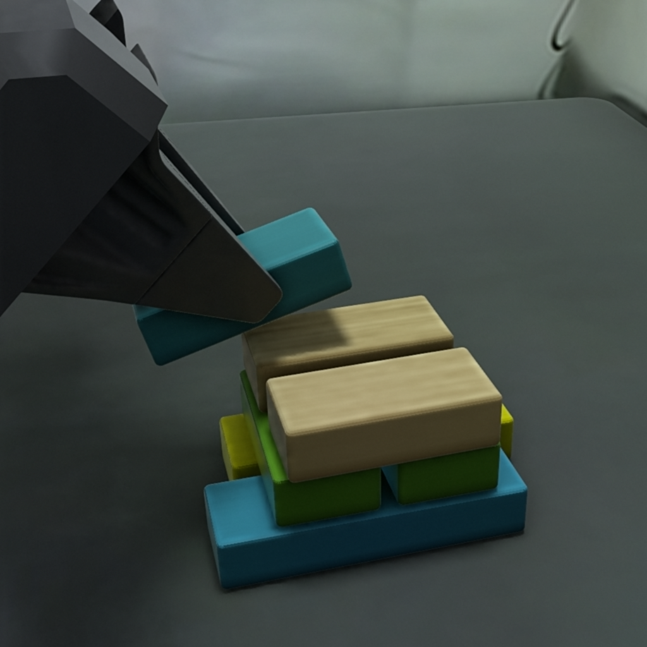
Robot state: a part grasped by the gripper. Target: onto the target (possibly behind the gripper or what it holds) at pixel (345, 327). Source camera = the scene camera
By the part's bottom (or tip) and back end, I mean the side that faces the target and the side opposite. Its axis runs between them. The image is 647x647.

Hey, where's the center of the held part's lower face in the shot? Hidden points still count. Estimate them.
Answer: (247, 308)

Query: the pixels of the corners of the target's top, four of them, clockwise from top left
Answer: (238, 320), (424, 292), (456, 335), (256, 367)

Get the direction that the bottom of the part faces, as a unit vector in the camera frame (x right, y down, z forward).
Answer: [0.28, 0.82, 0.50]

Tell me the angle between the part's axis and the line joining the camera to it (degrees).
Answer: 62

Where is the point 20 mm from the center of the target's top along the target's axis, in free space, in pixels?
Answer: (343, 263)

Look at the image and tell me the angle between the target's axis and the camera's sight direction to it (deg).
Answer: 60

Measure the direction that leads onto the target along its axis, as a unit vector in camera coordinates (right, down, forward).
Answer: [0.03, 0.87, 0.49]

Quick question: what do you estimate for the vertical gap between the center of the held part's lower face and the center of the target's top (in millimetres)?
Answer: 9.4

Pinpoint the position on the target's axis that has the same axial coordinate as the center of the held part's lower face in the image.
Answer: (344, 298)

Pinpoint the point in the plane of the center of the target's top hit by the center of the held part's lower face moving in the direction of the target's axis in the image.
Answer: (249, 338)

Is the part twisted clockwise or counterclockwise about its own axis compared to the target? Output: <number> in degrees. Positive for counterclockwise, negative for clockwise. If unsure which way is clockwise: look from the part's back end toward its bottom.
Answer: 2

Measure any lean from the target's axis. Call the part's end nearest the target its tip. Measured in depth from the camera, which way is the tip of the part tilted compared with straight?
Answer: Away from the camera

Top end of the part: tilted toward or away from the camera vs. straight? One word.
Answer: toward

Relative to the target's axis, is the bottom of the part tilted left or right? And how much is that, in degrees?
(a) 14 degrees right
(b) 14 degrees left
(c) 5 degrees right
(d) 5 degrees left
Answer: a

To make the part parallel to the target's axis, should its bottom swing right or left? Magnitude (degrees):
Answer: 14 degrees left

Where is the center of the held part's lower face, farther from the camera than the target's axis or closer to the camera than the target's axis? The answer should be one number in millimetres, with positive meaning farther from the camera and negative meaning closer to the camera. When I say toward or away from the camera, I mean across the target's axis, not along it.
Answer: -3.1

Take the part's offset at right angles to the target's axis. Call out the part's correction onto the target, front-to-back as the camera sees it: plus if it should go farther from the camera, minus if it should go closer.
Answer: +3.1 mm

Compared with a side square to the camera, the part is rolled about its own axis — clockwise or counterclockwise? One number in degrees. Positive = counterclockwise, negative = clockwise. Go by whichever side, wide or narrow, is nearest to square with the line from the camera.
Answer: 2
